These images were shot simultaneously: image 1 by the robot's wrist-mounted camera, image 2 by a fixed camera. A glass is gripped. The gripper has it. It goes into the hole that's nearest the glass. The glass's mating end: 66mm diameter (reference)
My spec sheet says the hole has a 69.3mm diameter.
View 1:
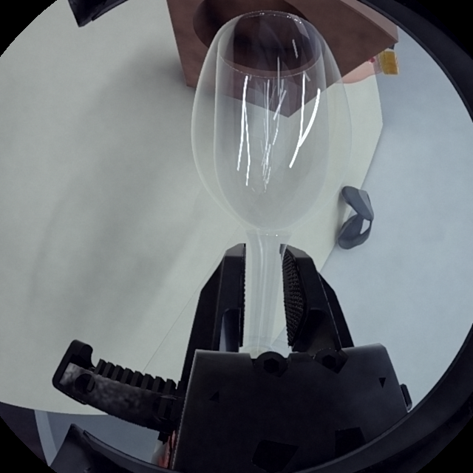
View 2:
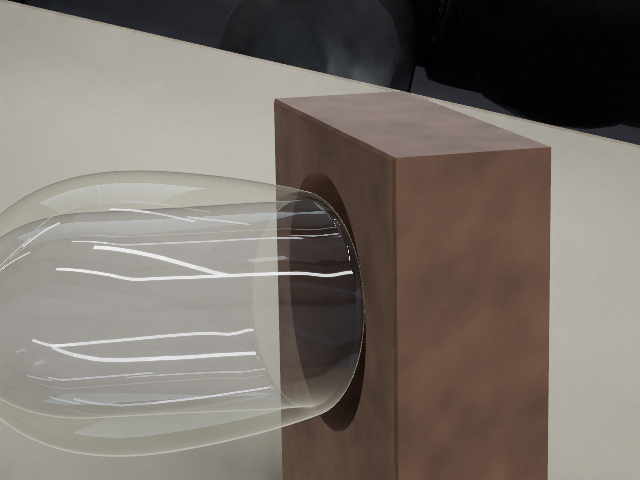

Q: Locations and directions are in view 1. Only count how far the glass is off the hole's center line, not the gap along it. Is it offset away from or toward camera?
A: Toward

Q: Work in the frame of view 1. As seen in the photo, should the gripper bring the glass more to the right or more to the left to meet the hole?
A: It should bring it more to the left.

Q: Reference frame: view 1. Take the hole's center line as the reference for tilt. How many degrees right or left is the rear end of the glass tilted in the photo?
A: 14° right.

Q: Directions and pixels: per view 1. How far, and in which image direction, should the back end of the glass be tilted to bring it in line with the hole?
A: 14° to the left

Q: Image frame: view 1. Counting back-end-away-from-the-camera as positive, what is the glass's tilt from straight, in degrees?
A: -6 degrees

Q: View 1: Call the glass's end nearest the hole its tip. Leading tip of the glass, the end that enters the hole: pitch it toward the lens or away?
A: Toward the lens
